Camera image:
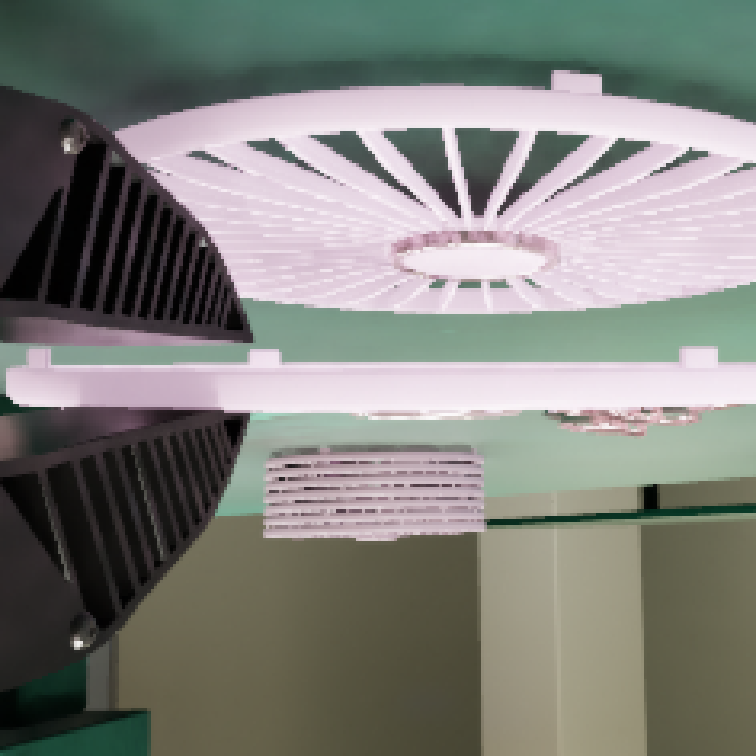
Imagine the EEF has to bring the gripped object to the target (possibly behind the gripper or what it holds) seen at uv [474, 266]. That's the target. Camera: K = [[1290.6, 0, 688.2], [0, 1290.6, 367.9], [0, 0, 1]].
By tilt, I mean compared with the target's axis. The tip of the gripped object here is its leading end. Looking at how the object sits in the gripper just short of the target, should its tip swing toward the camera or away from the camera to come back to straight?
Its tip should swing 8° away from the camera.
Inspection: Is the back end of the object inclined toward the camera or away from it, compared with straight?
The back end is inclined 8° away from the camera.
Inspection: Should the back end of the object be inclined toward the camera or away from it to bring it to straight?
The back end should be inclined 8° toward the camera.
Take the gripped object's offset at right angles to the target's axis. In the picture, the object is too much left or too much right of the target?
Too much left
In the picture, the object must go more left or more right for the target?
More right
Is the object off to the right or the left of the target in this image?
The left
